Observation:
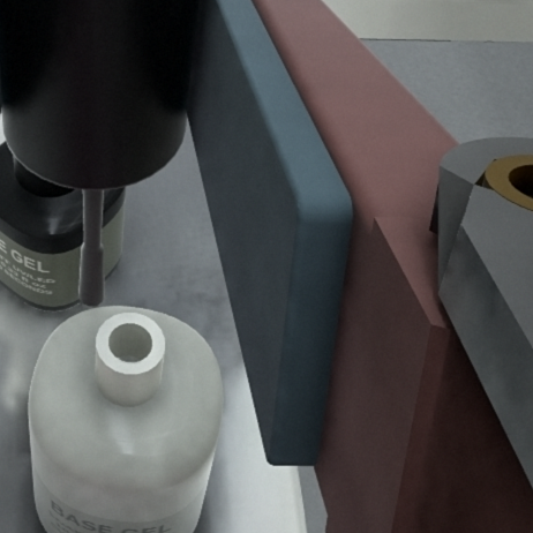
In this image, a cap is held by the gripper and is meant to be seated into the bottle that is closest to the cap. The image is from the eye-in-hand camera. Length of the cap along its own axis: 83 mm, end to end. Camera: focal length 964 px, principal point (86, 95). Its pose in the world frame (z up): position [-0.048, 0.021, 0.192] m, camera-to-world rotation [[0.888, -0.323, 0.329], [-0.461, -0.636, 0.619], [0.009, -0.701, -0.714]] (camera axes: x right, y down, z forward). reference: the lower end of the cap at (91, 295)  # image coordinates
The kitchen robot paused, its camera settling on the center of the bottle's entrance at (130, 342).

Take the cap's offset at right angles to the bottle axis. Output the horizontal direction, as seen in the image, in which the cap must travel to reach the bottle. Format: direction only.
right
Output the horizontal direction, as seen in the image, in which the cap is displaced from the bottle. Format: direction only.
left
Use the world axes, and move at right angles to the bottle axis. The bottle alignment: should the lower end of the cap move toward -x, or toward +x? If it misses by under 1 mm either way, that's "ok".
+x
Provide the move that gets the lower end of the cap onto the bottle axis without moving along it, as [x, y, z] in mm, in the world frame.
[5.9, -2.6, 0.0]
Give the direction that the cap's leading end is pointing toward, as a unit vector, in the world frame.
[0.01, 0.00, -1.00]
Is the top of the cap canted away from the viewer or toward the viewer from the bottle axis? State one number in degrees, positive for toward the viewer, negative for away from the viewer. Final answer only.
0
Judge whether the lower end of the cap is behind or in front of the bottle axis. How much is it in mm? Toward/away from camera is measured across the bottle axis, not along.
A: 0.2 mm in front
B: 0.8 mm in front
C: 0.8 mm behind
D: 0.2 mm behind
B
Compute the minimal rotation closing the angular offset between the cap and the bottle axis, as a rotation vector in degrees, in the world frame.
[0, 0, 0]
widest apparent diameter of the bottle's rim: 45 px
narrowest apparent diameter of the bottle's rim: 39 px
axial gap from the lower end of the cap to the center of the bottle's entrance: 14.4 mm
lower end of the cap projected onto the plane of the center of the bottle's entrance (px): (90, 344)
